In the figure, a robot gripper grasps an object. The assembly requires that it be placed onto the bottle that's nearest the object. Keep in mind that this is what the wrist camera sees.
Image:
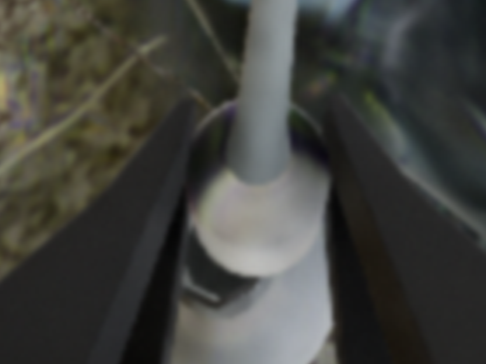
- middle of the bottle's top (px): (217, 247)
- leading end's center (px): (257, 201)
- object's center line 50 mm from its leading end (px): (258, 69)
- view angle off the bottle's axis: 5 degrees
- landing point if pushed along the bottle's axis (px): (257, 204)
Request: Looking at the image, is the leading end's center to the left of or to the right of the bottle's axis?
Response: right
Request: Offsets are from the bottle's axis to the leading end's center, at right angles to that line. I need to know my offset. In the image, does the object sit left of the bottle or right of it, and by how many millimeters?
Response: Right of it, 7.8 mm
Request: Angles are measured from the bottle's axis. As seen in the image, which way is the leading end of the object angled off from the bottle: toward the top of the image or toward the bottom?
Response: bottom
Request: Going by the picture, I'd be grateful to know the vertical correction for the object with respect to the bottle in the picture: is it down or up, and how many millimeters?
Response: Down, 7.3 mm
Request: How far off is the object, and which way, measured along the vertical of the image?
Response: 7.3 mm toward the top
